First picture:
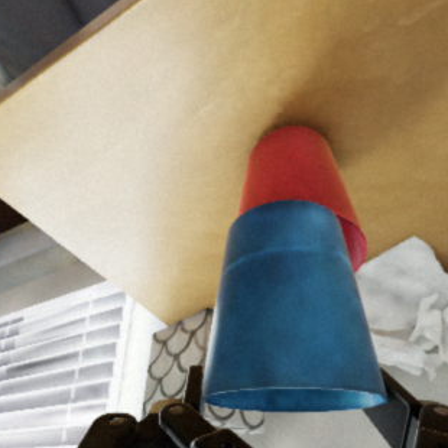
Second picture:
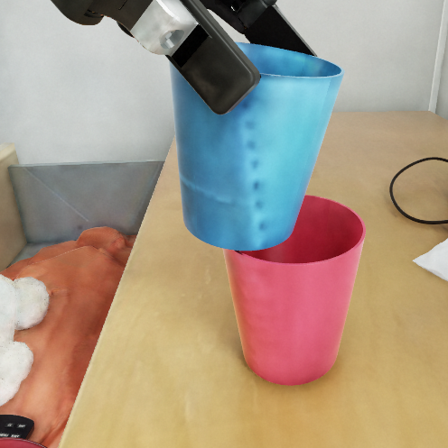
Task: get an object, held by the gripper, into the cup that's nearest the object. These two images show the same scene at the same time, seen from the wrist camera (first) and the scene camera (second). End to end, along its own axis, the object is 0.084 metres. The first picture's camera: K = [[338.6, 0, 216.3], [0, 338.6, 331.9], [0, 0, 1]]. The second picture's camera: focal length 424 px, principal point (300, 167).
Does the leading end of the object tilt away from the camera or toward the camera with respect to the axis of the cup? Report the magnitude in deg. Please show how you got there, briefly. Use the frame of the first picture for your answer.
If it were straight, the object would be seen about 48° from end-on
It's seen about 56° from end-on
Its rear end leans 56 - 48 = 8° away from the camera, so its leading end points toward the camera
Answer: Toward, 8°
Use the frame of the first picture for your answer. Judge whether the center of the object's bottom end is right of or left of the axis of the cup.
Left
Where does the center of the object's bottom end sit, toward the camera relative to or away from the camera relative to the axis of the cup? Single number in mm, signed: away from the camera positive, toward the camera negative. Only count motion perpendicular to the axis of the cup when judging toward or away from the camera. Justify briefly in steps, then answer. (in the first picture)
The first picture: leading end at (282, 237), cup at (296, 262)
The second picture: leading end at (239, 219), cup at (292, 223)
Let g be the gap along the axis, d the offset away from the first picture's camera, and s the offset to the right in the first picture
s ≈ -6.3 mm
In the first picture it looks -13.3 mm out along the axis: 0.79 g + 0.62 d + 0.01 s = -13.3
In the second picture it looks -27.4 mm across the axis (right is positive): 1.0 d + 0.08 s = -27.4
Solving: g = 4.4 mm, d = -26.9 mm
Answer: -26.9
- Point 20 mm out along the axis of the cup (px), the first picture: (298, 291)
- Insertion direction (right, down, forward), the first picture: [0.04, -0.89, 0.45]
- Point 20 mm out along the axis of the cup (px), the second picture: (293, 189)
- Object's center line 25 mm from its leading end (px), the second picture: (244, 176)
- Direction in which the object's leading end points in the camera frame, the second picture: [-0.16, 0.91, 0.38]
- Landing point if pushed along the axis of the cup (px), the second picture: (240, 226)
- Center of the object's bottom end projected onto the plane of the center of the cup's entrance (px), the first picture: (281, 230)
